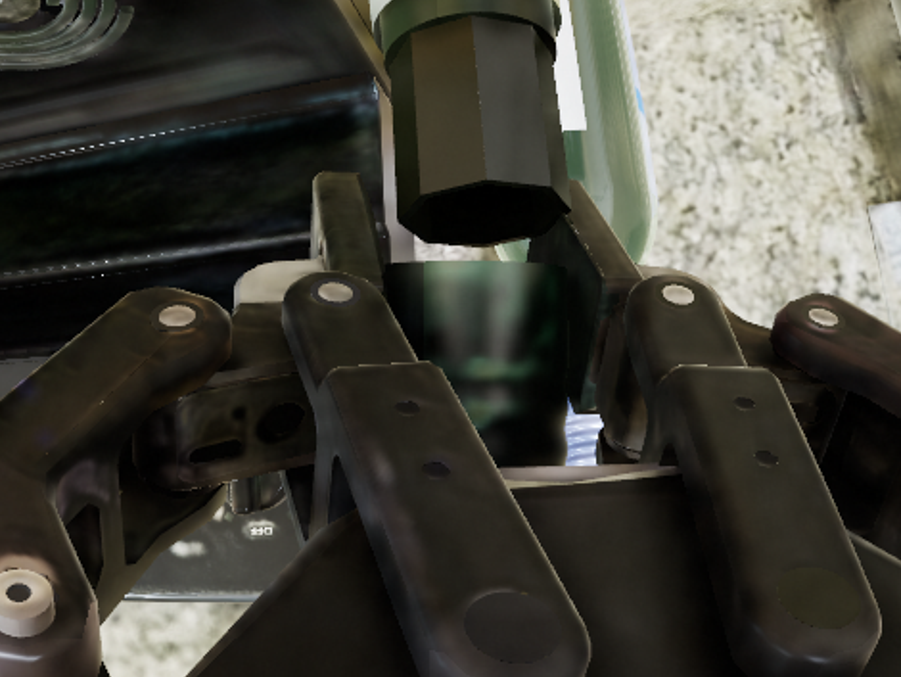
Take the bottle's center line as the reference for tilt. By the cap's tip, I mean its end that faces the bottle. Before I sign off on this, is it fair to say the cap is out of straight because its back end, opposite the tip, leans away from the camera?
Yes
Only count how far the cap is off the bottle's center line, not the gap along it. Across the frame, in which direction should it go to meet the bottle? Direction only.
right
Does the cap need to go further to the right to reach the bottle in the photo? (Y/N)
Y
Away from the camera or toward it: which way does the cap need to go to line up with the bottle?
toward
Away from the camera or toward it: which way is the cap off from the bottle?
away
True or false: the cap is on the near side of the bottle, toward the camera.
False
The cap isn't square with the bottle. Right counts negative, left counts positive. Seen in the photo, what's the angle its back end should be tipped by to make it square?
-3.9°
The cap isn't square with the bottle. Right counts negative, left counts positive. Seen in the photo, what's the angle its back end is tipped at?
3.9°
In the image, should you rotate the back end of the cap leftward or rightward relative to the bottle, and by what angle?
Rightward, 3.9°
